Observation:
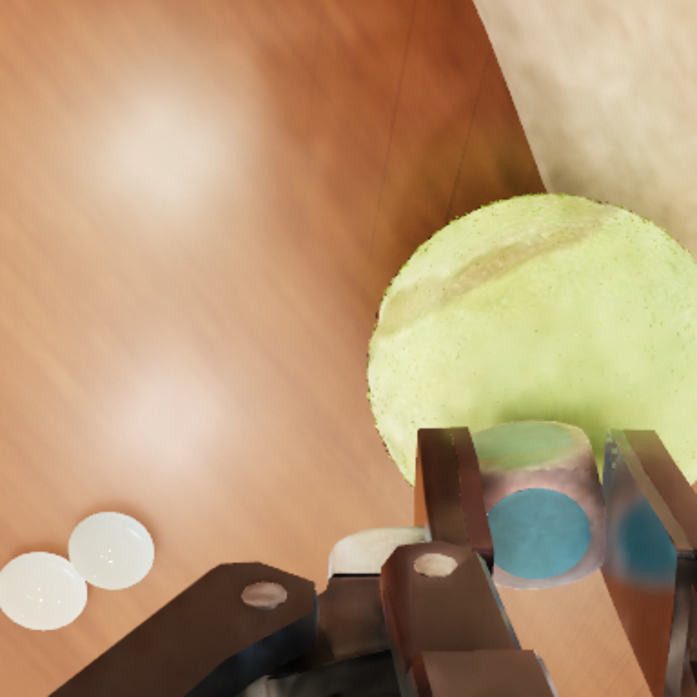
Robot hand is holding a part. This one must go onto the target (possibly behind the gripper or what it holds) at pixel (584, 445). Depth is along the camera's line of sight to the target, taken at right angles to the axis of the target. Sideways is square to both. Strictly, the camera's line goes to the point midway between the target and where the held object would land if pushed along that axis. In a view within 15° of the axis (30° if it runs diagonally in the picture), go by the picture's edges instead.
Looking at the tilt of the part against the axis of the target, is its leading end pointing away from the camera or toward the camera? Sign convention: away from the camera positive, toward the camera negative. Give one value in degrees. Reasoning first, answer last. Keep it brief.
If it were straight, the part would be seen about 29° from end-on
It's seen about 23° from end-on
Its rear end leans 29 - 23 = 6° toward the camera, so its leading end points away from the camera
=> 6
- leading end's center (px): [520, 474]
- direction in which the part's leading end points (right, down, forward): [0.02, -0.25, 0.97]
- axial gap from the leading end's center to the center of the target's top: 1.2 mm
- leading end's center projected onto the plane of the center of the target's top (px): [519, 470]
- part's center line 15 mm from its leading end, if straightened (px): [537, 523]
